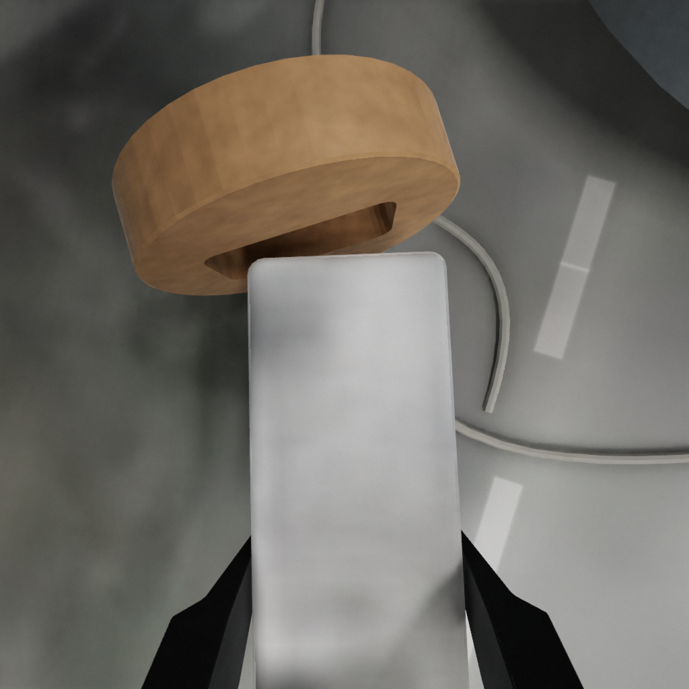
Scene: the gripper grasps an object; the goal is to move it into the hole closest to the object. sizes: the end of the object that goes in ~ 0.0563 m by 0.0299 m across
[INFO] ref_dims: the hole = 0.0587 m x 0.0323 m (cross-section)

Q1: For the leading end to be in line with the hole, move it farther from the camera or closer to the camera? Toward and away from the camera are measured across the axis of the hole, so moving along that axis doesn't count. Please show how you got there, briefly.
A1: Leading end at (347, 265), hole at (305, 245)
Gap along the axis ≈ 10.7 mm
Pushed straight in, it lands at (337, 232)
Its miss has a component of 3.4 px closer to the camera
Scale that way ≈ 0.98 px/mm
Offset = 3.4 / 0.98 = 3.5 mm
Answer: farther
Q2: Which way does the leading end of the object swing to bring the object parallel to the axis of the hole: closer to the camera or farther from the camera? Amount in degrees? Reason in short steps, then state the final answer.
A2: If it were straight, the object would be seen about 77° from end-on
It's seen about 74° from end-on
Its back end leans 77 - 74 = 3° closer to the camera, so its leading end points farther from the camera
Answer: 3° closer
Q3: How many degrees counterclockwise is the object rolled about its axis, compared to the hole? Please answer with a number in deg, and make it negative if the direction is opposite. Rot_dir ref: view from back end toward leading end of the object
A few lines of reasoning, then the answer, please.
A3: Across its leading end, its midline runs from (261, 268) to (434, 261)
Matched to the hole, that would run from (261, 269) to (434, 260)
So it's rolled about 1° clockwise
Answer: -1
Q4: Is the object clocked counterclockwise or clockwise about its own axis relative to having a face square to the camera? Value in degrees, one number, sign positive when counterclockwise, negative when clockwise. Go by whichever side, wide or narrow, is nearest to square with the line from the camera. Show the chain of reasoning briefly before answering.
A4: Across its leading end, its midline runs from (261, 268) to (434, 261)
Square to the camera, that would run from (260, 268) to (433, 261)
So it's rolled about 1° counterclockwise
Answer: 1
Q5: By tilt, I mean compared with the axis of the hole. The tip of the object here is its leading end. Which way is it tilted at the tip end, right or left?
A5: right
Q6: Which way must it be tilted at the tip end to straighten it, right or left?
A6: left
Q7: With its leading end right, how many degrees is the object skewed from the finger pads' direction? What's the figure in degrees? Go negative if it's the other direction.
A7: 0
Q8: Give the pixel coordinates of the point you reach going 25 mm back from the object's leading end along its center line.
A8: (349, 345)
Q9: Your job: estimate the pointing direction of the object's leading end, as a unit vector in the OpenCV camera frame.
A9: [-0.03, -1.00, 0.08]
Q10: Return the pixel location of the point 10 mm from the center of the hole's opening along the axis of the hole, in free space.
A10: (314, 275)
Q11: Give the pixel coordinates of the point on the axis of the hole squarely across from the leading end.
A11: (315, 277)
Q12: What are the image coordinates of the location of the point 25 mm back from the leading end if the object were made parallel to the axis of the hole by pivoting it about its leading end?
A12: (370, 342)
